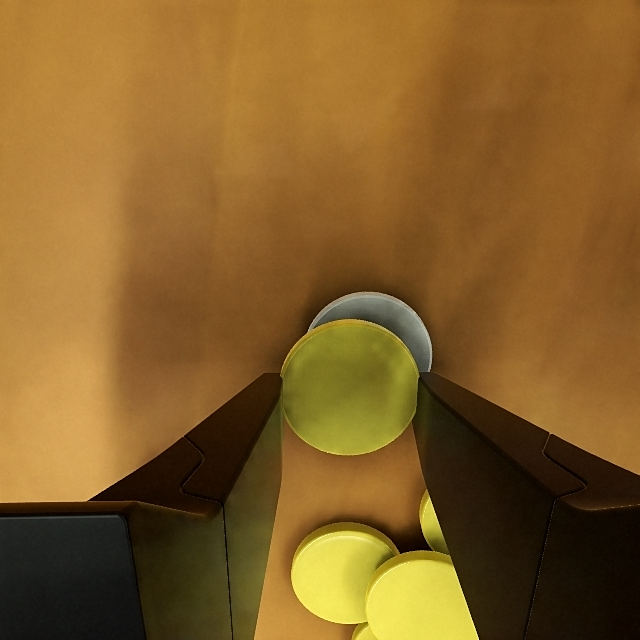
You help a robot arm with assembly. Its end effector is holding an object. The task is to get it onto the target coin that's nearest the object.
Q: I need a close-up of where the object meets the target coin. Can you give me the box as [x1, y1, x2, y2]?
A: [220, 210, 490, 480]
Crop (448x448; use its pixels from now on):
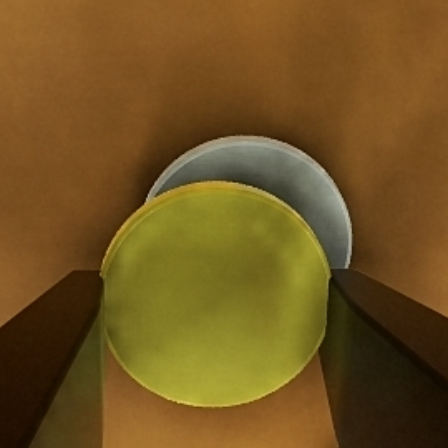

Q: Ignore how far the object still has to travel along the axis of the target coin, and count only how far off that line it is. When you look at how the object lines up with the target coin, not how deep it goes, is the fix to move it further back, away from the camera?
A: No

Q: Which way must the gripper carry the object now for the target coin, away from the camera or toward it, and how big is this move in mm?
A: Toward the camera, 2.5 mm.

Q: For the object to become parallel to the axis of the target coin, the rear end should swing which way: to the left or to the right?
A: left

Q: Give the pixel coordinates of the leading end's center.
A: [213, 290]

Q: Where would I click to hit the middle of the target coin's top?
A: [244, 245]

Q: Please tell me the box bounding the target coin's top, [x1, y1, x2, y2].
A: [136, 140, 353, 343]

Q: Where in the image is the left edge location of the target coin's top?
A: [137, 253]

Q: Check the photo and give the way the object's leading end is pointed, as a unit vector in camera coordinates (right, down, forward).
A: [-0.02, -0.26, 0.96]

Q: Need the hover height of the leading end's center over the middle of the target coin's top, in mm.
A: 8.6

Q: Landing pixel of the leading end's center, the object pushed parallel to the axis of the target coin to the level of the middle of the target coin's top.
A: [212, 265]

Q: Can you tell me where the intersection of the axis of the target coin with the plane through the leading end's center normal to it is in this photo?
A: [247, 269]
